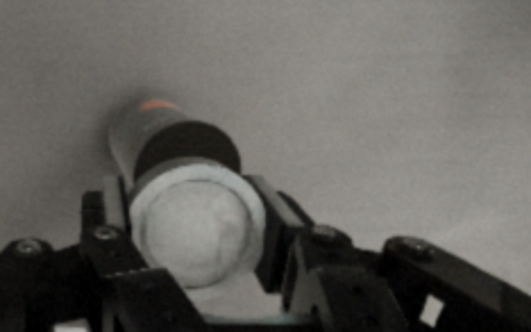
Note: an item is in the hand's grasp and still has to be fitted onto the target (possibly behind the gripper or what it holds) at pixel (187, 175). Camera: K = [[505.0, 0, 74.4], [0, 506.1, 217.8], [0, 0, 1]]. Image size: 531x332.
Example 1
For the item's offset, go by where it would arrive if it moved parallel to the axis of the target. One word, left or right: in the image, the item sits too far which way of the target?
left
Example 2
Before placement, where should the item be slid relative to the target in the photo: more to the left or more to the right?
It should be slid more to the right.
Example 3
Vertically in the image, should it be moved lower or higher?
Higher
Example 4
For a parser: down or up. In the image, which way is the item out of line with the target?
down
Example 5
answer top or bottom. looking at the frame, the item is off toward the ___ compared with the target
bottom
